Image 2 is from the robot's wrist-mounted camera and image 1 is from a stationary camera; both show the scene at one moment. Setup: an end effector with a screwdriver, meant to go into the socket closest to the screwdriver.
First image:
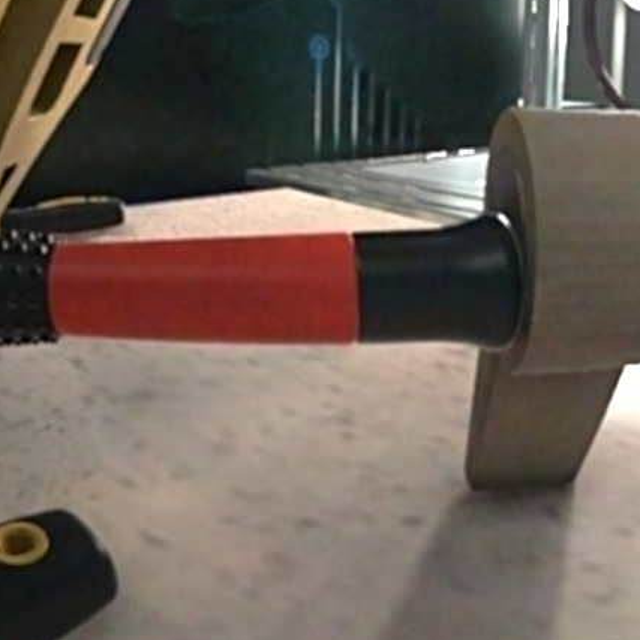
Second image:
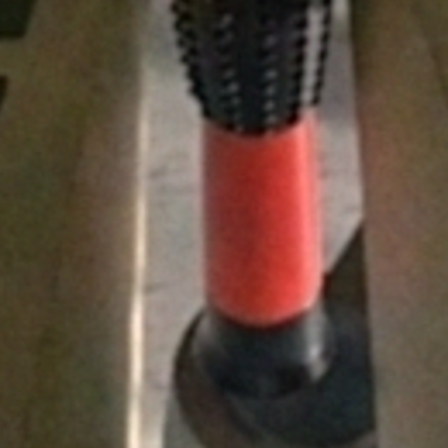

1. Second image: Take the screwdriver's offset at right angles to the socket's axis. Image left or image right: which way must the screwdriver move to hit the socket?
Image right

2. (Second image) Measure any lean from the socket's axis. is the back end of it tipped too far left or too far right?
left

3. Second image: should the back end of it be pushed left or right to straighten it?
right

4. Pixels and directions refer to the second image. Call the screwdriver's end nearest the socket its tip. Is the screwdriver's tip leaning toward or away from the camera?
It's leaning away from the camera.

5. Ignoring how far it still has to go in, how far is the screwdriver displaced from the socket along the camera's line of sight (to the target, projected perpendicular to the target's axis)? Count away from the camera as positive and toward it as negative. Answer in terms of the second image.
+2 mm

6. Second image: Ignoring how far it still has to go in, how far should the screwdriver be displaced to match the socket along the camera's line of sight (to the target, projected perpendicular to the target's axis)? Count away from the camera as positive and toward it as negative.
-2 mm
